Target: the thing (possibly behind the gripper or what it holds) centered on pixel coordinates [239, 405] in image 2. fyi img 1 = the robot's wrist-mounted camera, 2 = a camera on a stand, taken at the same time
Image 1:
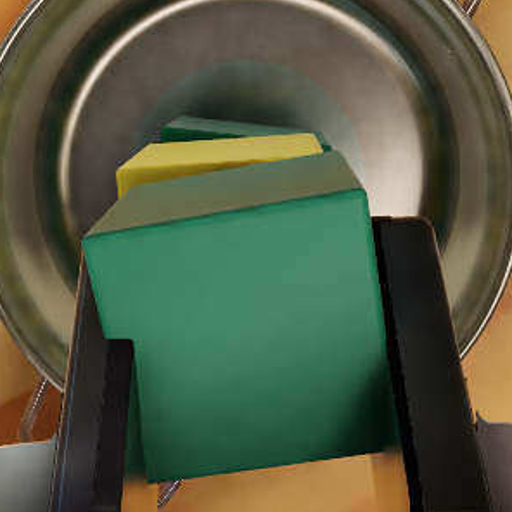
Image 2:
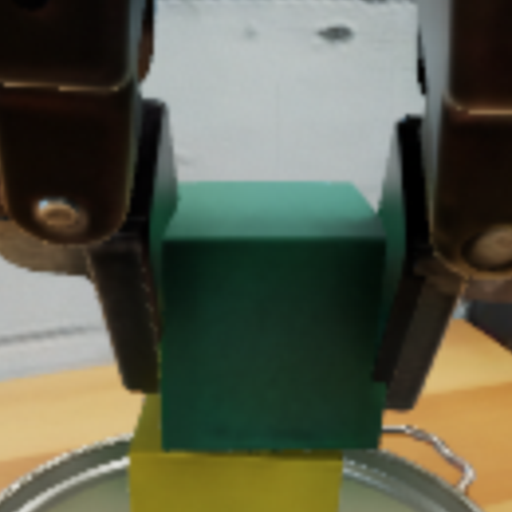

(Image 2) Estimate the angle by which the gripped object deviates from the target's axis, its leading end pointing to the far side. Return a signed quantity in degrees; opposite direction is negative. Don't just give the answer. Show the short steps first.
If it were straight, the gripped object would be seen about 63° from end-on
It's seen about 62° from end-on
Its tail end leans 63 - 62 = 1° to the near side, so its leading end points to the far side
Answer: +1

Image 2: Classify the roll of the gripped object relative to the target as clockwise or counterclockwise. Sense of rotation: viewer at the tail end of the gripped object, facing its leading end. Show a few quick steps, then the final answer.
Across its leading end, its midline runs from [162, 402] to [361, 400]
Matched to the target, that would run from [163, 397] to [362, 405]
So it's rolled about 6° counterclockwise
Answer: counterclockwise

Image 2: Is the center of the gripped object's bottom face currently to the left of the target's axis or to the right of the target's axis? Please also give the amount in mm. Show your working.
Leading end at [262, 400], target at [239, 405]
Gap along the axis ≈ 1.2 mm
Pushed straight on, it lands at [262, 408]
Its miss has a component of 22.8 px right
Scale that way ≈ 6.84 px/mm
Offset = 22.8 / 6.84 = 3.3 mm
Answer: right, 3.3 mm

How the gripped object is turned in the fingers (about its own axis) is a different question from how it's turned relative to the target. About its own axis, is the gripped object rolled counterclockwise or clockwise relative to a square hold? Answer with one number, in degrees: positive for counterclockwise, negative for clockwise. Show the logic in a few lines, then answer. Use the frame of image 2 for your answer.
Across its leading end, its midline runs from [162, 402] to [361, 400]
Square in the fingers, that would run from [163, 396] to [362, 406]
So it's rolled about 7° counterclockwise
Answer: +7

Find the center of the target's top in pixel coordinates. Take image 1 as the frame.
[227, 265]

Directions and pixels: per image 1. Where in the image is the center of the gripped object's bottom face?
[251, 270]

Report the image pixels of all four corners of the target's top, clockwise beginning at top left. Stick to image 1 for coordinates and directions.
[113, 168], [328, 154], [335, 357], [136, 366]

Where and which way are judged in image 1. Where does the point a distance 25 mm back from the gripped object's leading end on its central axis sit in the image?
[246, 334]

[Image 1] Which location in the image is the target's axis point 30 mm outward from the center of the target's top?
[214, 339]

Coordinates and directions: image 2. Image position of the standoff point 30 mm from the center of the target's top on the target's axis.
[242, 205]

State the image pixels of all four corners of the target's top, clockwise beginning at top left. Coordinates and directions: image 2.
[153, 360], [334, 367], [345, 462], [125, 451]

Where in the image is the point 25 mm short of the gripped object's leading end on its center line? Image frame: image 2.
[267, 234]

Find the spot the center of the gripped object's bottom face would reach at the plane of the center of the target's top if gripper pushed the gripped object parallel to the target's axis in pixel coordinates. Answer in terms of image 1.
[251, 268]
